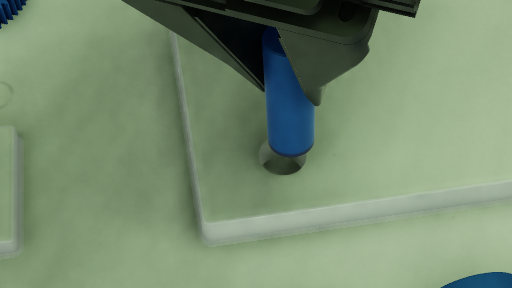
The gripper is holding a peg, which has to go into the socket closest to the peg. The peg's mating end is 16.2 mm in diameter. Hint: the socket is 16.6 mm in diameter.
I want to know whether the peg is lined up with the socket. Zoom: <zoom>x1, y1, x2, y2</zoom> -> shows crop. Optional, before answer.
<zoom>220, 60, 420, 260</zoom>
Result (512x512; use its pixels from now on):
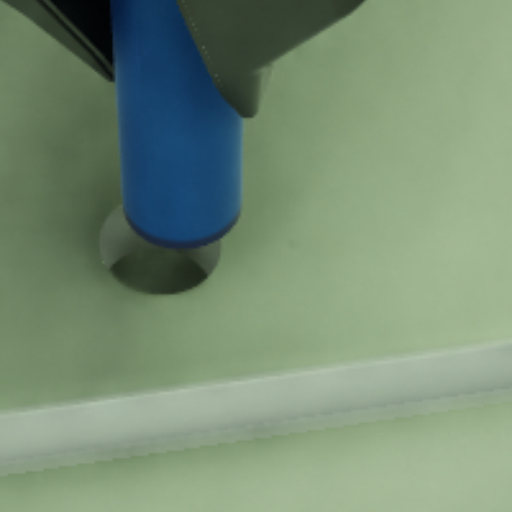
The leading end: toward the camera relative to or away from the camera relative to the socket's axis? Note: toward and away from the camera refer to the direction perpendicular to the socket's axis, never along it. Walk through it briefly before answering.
Leading end at (182, 204), socket at (160, 243)
Gap along the axis ≈ 11.5 mm
Pushed straight in, it lands at (178, 252)
Its miss has a component of 7.8 px toward the camera
Scale that way ≈ 5.92 px/mm
Offset = 7.8 / 5.92 = 1.3 mm
Answer: Toward
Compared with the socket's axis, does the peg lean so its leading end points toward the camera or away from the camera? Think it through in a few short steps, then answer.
If it were straight, the peg would be seen about 36° from end-on
It's seen about 38° from end-on
Its top leans 38 - 36 = 2° away from the camera, so its leading end points toward the camera
Answer: Toward
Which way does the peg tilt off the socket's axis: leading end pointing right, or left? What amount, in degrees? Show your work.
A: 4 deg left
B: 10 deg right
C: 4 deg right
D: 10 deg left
Leading end at (182, 204)
30 mm back along its center line: (177, 52)
If it were straight, that would be at (194, 61)
The difference has a component of 17.3 px left
At about 8.16 px/mm, that's 17.3 / 8.16 = 2.1 mm
Its top leans asin(2.1 / 30) = 4° that way, so its leading end points right
Answer: C
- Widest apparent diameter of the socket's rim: 120 px
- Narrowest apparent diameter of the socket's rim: 99 px
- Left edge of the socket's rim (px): (99, 238)
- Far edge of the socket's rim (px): (164, 194)
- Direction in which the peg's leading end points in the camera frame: [0.06, 0.62, 0.78]
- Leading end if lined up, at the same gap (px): (163, 194)
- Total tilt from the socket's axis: 5 deg
